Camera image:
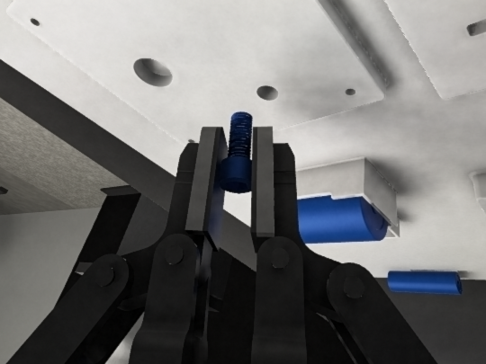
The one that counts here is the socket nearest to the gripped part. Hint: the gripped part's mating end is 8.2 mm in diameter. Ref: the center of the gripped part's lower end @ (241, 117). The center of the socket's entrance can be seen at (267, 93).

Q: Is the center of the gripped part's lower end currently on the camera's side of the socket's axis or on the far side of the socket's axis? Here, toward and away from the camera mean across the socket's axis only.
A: Camera's side

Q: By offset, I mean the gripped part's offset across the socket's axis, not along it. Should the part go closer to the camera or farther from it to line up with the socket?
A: Farther

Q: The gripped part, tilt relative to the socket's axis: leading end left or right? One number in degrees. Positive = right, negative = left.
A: -9

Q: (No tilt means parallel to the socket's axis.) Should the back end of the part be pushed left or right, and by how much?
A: Left, 9°
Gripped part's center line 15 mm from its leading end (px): (239, 151)
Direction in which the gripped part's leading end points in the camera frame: [0.07, -0.81, 0.59]
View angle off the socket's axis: 50°
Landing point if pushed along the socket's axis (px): (250, 85)
